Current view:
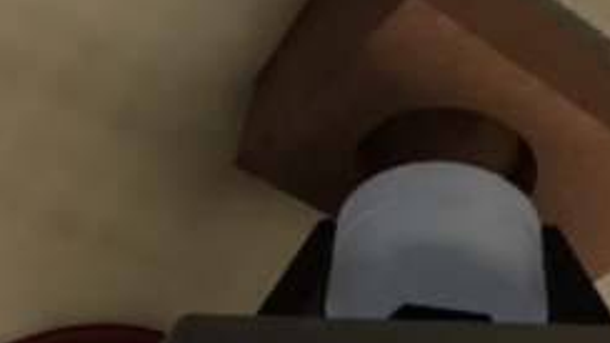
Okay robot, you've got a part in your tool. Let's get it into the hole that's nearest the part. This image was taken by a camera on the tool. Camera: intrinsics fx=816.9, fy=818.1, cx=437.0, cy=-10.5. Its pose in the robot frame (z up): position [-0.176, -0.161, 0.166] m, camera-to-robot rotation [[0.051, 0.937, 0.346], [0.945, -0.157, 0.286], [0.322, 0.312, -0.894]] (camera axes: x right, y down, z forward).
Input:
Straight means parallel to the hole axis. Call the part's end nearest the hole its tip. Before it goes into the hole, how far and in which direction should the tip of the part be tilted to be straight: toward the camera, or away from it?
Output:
4.1° toward the camera
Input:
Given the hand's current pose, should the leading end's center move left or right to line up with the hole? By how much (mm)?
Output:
Right, 1 mm
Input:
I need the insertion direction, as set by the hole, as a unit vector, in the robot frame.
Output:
[-0.28, 0.35, -0.89]
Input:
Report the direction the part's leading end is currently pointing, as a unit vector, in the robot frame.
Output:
[-0.21, 0.35, -0.91]
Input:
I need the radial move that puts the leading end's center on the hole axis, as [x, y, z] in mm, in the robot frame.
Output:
[7.8, 0.8, -2.1]
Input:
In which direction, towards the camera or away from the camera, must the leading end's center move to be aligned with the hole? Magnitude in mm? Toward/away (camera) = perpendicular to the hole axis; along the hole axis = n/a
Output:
Away, 8 mm
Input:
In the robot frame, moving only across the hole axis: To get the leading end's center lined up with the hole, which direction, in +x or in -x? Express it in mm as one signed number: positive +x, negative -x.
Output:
8
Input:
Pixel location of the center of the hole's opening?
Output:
(443, 173)
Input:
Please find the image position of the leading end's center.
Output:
(438, 234)
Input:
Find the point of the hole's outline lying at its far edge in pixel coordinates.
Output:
(441, 232)
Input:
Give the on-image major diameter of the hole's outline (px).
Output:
187 px
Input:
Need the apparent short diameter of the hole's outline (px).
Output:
125 px
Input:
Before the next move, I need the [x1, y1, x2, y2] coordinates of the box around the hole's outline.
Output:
[350, 106, 537, 232]
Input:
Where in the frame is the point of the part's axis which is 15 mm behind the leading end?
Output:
(436, 297)
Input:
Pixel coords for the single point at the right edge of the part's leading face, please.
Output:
(540, 237)
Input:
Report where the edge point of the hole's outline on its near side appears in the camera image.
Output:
(446, 106)
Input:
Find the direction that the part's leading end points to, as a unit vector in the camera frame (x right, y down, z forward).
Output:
[0.02, -0.54, 0.84]
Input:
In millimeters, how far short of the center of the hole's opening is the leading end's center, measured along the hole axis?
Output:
23 mm
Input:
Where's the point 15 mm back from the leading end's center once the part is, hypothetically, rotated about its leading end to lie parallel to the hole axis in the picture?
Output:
(436, 301)
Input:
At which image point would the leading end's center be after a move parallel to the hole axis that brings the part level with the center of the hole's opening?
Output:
(441, 149)
